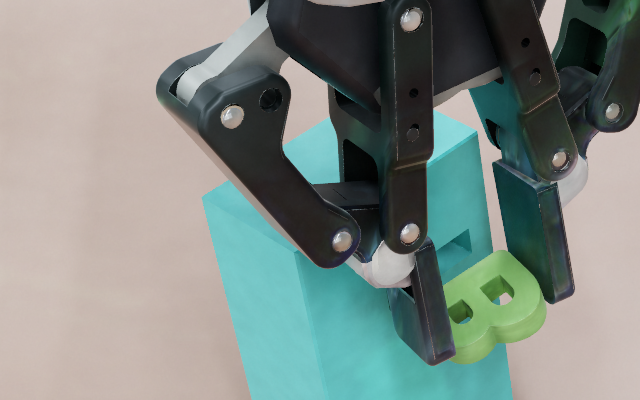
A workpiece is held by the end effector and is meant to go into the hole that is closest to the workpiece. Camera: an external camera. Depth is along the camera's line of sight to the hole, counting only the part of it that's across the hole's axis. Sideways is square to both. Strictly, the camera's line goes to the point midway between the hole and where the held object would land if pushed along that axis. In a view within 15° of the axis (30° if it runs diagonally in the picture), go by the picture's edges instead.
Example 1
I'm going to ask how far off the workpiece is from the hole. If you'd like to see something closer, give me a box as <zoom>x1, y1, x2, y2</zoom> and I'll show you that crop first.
<zoom>330, 110, 570, 350</zoom>
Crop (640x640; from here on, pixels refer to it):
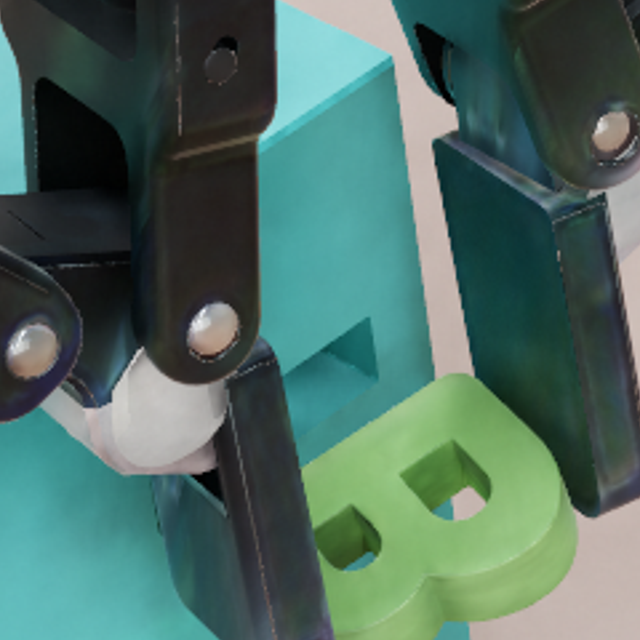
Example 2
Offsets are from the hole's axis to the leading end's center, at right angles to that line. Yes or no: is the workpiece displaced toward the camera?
Yes
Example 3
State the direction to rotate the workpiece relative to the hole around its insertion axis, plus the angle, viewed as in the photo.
clockwise, 13.3°
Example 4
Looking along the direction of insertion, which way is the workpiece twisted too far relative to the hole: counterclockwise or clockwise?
counterclockwise
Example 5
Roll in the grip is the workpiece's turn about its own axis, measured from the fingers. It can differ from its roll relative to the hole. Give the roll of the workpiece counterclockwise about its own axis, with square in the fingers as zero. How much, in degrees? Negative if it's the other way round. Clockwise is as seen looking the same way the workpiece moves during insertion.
12.8
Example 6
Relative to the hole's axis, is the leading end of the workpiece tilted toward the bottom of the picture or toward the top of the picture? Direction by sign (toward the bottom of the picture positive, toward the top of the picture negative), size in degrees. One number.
-14.5
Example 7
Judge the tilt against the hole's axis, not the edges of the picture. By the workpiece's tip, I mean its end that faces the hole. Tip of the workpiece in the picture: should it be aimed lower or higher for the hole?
lower
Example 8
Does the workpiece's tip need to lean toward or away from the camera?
It needs to lean toward the camera.
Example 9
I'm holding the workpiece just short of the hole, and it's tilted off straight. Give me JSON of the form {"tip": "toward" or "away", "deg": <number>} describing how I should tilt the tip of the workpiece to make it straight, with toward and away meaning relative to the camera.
{"tip": "toward", "deg": 4.6}
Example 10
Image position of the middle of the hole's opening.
[265, 424]
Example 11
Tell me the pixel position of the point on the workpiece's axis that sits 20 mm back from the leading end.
[450, 583]
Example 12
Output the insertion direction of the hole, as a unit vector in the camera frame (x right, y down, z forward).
[-0.65, -0.37, 0.67]
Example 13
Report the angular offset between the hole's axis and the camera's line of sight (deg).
52.1°
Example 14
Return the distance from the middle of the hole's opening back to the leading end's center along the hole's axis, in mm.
13.2 mm
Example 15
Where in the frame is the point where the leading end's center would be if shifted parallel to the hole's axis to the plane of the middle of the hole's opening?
[258, 416]
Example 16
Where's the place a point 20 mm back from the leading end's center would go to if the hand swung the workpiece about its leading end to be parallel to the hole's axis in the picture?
[488, 546]
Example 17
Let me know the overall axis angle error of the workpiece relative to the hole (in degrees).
15.2°
